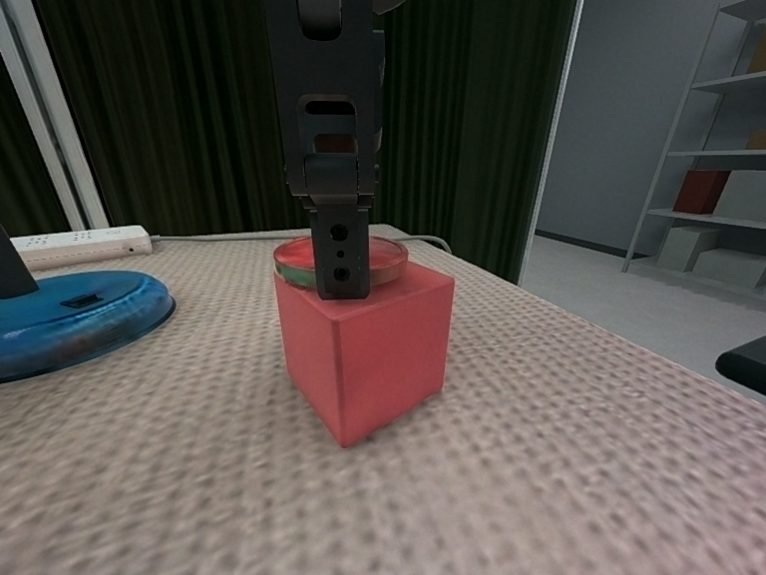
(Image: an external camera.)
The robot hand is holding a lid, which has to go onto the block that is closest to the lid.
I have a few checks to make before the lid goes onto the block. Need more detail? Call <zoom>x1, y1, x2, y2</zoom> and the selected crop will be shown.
<zoom>200, 100, 560, 460</zoom>
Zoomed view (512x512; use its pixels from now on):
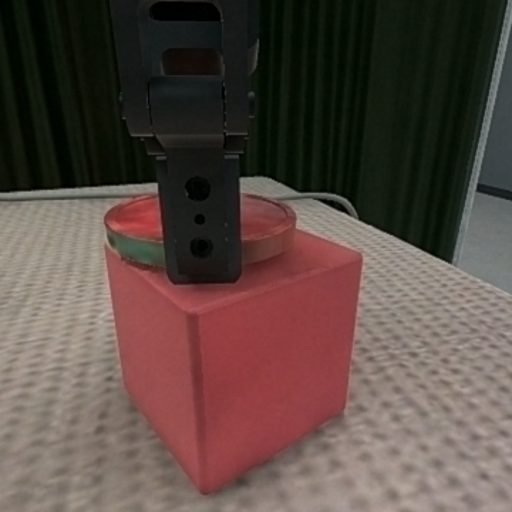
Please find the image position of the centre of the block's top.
(229, 245)
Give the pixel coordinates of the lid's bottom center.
(203, 232)
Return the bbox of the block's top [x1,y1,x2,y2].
[98, 209, 368, 311]
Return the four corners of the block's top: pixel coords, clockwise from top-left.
(98, 239), (250, 209), (368, 251), (189, 311)
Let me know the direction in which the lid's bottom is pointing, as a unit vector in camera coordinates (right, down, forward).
[-0.03, 0.92, 0.39]
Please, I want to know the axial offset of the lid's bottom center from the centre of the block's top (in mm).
2.3 mm
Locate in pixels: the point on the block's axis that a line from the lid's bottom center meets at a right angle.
(228, 239)
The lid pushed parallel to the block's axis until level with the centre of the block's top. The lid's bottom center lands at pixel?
(203, 238)
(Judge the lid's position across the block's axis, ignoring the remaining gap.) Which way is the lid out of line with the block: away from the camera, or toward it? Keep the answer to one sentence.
It is out of line away from the camera.
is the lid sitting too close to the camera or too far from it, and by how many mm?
too far from the camera, 8.6 mm
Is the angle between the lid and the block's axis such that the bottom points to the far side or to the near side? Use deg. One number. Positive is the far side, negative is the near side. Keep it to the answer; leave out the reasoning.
+0.3
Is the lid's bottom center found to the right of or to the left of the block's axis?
Left
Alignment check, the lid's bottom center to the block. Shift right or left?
Right
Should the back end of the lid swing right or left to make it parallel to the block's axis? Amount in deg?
Left, 1.0 deg
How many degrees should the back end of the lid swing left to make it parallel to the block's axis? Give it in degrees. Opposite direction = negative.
+1.0
